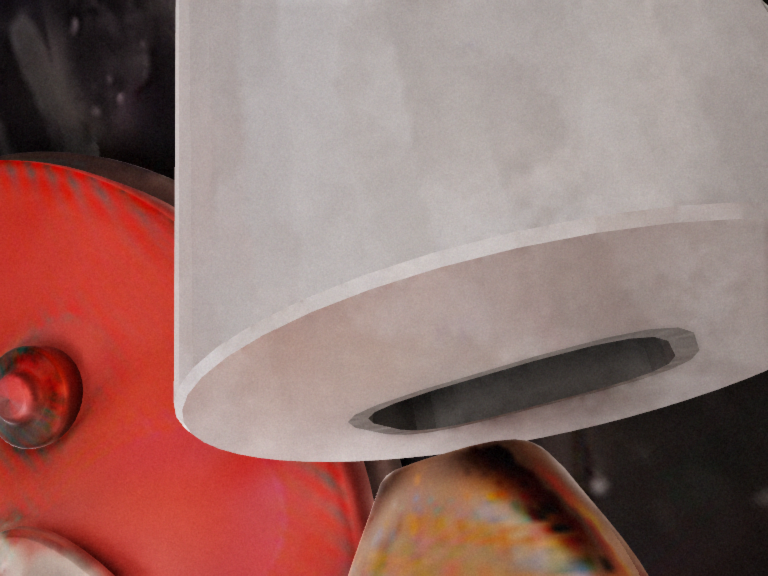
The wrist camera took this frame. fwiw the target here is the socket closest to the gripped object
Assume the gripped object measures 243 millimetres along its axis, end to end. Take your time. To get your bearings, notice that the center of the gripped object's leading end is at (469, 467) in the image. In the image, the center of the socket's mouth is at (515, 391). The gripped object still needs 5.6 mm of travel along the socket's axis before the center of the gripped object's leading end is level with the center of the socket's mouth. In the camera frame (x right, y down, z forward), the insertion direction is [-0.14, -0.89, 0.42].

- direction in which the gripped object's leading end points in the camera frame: [-0.05, -0.78, 0.62]
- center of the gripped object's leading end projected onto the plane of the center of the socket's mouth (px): (458, 410)
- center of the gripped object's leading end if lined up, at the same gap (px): (530, 450)

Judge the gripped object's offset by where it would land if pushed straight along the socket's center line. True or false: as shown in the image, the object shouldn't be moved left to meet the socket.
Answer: True

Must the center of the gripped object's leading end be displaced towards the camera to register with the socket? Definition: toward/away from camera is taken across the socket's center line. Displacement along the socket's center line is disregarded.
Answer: yes

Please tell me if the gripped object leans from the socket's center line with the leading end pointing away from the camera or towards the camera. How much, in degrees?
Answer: away, 14 deg

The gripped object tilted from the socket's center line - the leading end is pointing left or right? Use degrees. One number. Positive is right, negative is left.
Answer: 2

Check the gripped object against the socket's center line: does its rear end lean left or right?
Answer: left
